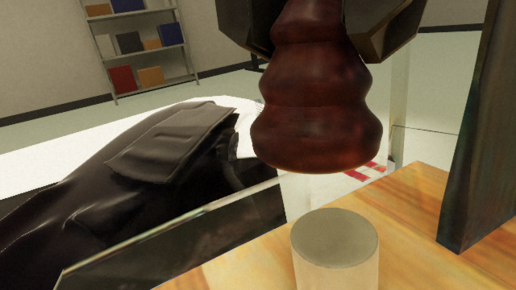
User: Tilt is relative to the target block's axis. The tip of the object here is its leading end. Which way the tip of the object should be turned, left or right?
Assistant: It should be turned to the right.

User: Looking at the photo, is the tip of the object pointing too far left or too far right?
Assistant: It's pointing too far left.

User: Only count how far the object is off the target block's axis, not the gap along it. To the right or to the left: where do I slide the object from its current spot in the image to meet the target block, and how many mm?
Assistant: To the right, 3.8 mm

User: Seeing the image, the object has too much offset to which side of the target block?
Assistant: The left

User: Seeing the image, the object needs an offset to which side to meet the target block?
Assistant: The right

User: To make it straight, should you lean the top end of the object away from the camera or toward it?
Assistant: toward

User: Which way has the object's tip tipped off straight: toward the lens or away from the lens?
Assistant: Toward the lens, by 9°.

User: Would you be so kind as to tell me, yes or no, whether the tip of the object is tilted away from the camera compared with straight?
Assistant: No

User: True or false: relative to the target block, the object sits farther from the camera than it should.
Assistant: False

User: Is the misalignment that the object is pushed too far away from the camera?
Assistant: No
